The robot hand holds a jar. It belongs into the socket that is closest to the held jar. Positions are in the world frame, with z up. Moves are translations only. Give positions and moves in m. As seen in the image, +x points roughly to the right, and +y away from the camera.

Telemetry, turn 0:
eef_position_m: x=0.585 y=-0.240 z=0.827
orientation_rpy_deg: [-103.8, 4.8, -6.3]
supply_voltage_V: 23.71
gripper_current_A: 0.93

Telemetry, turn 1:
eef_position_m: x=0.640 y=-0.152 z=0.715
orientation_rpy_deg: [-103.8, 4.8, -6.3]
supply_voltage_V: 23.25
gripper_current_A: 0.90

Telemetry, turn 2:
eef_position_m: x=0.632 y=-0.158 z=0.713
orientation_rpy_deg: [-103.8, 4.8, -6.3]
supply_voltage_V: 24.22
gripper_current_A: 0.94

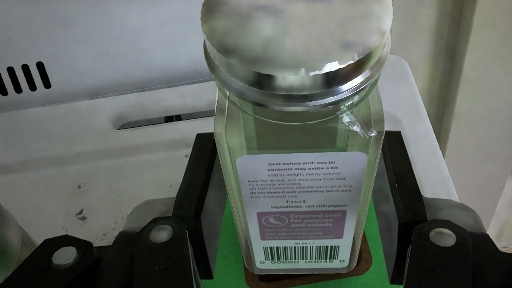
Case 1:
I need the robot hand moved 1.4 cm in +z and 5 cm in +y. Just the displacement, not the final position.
x=0.000 y=0.050 z=0.014
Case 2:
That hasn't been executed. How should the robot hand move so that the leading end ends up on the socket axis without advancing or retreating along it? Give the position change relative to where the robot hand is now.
x=0.000 y=0.002 z=0.000
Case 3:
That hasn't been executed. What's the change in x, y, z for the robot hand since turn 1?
x=-0.008 y=-0.006 z=-0.002
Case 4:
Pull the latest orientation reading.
[-103.8, 4.8, -6.3]
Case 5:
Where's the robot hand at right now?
x=0.632 y=-0.158 z=0.713
